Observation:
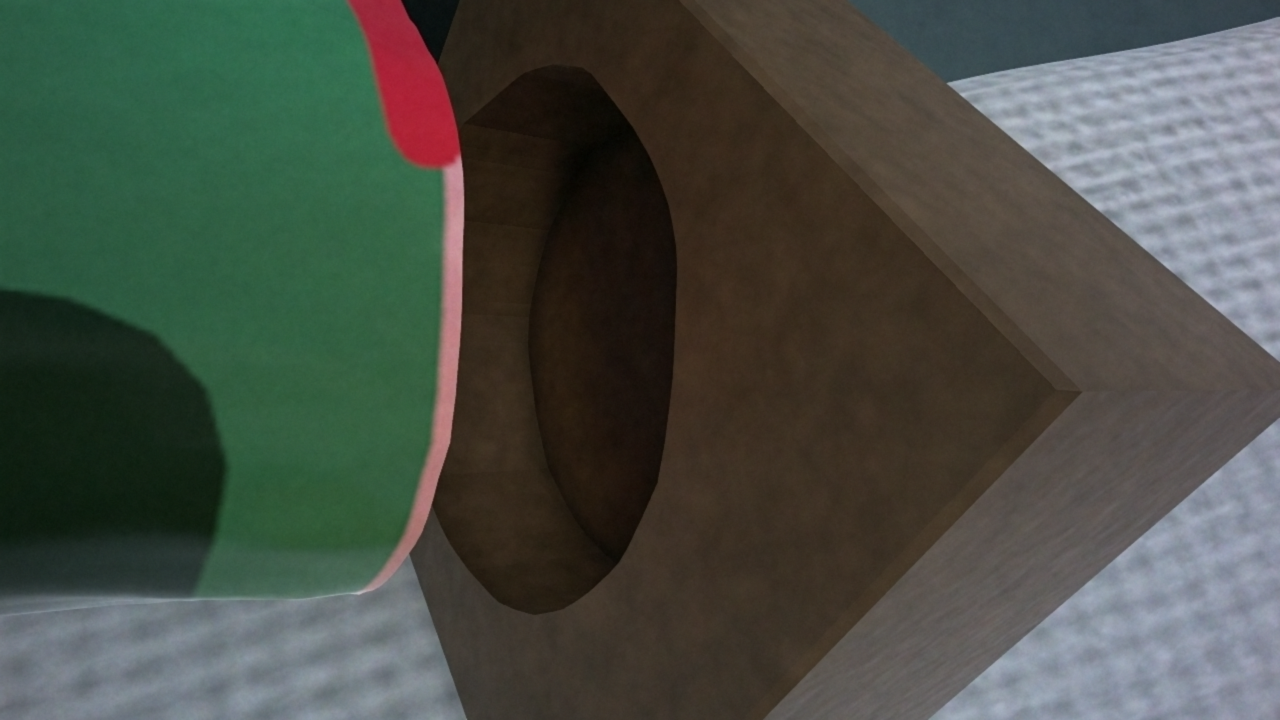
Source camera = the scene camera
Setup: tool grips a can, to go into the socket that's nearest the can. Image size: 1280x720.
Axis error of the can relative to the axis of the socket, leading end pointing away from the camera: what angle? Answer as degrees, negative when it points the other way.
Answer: -1.3

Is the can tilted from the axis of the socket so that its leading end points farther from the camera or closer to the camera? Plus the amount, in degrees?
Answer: 1.3° closer

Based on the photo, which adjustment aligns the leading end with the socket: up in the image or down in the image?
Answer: down

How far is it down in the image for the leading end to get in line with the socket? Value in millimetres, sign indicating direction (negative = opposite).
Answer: 5

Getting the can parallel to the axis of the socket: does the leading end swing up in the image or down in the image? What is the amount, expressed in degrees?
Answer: 0.7° down

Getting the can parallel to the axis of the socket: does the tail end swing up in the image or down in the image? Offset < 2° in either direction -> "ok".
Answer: ok

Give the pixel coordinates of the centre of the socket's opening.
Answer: (512, 338)

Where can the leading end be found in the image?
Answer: (350, 293)

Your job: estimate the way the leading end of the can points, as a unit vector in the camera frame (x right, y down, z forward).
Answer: [0.81, 0.00, 0.59]

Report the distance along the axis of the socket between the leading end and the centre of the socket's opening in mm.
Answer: 23 mm

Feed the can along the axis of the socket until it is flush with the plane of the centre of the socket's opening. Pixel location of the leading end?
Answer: (513, 303)
